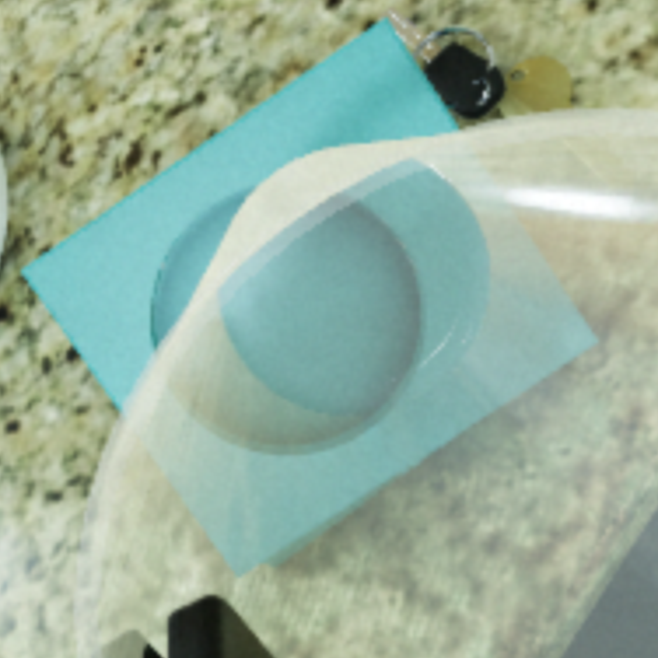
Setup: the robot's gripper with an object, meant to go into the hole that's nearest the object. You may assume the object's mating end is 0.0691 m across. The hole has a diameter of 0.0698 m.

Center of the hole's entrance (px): (288, 321)
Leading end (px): (352, 280)
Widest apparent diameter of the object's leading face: 253 px
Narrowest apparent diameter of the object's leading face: 244 px
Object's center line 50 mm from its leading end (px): (383, 327)
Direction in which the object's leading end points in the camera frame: [-0.06, -0.24, 0.97]
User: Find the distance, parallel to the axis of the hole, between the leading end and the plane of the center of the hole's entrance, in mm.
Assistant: Can't tell exactly from nearly end-on: roughly 0 to 35 mm. A look from the side would settle it.
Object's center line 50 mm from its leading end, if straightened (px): (366, 303)
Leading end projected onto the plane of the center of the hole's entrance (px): (351, 279)
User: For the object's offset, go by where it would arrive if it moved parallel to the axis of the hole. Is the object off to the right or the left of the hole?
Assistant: It's off to the right.
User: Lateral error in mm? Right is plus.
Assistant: 16 mm
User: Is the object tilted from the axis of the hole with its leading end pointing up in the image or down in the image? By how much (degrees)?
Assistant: Up, 6°
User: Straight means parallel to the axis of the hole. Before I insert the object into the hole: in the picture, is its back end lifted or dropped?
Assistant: Dropped
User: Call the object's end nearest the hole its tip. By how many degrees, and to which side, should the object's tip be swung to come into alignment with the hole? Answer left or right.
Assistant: 4 degrees, right
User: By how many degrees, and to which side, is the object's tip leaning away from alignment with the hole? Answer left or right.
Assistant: 4 degrees, left
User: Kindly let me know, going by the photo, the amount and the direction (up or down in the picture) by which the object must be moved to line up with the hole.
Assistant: Down, 11 mm
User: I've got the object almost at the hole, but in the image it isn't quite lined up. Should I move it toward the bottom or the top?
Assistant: bottom
